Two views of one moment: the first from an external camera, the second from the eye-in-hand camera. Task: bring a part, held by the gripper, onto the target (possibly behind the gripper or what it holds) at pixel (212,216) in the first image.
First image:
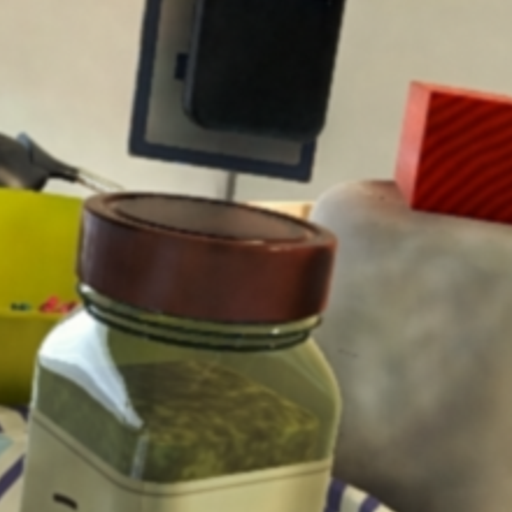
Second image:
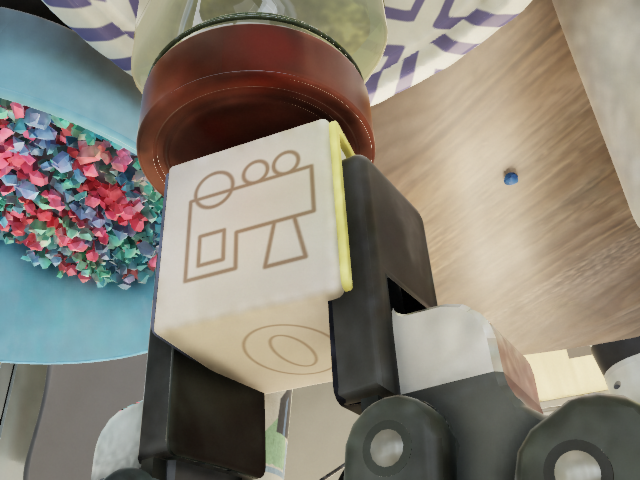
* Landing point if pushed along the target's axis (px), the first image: (211, 211)
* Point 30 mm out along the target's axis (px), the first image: (236, 34)

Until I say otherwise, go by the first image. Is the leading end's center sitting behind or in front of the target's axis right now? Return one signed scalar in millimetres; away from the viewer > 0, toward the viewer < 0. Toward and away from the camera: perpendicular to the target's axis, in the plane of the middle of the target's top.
+5.5

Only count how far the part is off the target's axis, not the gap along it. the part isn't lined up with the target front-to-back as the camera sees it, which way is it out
back, away from the camera
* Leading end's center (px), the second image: (285, 192)
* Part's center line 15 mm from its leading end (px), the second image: (287, 266)
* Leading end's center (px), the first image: (218, 160)

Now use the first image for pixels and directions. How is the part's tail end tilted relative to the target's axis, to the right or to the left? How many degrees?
0.5° right

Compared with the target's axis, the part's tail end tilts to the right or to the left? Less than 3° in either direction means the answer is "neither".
neither
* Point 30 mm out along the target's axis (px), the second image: (255, 306)
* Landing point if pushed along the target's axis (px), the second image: (285, 154)

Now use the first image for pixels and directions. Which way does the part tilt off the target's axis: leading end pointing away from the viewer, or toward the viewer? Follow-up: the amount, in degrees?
0.6° toward
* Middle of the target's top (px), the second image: (257, 162)
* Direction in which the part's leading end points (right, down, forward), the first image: [-0.16, 0.95, 0.27]
